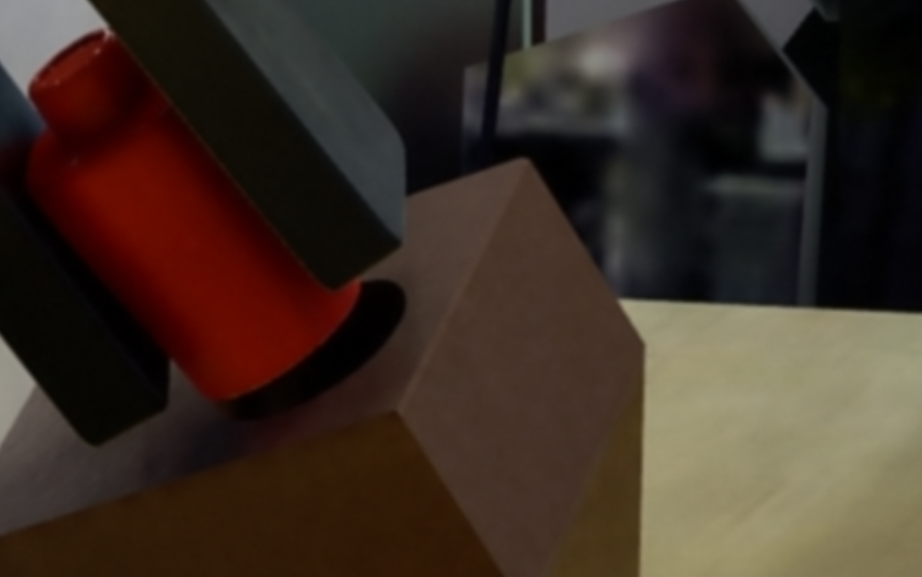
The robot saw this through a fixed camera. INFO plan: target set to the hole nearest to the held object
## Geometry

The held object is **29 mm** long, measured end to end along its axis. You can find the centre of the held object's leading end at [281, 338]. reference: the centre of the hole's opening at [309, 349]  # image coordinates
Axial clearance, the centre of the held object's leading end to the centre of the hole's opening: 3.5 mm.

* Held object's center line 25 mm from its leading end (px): [97, 93]
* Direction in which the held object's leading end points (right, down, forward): [0.59, 0.77, 0.23]
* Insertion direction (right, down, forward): [0.53, 0.79, 0.32]
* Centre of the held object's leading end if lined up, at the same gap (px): [287, 315]
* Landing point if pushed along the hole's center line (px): [303, 373]
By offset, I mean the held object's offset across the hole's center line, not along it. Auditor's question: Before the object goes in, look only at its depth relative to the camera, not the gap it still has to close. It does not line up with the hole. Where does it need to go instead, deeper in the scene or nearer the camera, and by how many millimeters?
Deeper in the scene, 3.4 mm
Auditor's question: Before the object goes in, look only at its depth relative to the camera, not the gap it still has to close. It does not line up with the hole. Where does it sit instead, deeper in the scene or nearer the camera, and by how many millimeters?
Nearer the camera, 3.4 mm
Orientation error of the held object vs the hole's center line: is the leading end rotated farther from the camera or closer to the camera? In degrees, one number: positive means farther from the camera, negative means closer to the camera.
-5
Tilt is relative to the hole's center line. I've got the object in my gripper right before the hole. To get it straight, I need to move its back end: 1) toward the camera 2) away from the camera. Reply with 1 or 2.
1
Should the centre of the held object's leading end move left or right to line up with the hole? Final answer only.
Right
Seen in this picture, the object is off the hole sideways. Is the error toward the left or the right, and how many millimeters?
Toward the left, 1.4 mm
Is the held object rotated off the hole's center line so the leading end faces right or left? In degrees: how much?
Right, 4 degrees
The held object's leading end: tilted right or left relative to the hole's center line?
Right
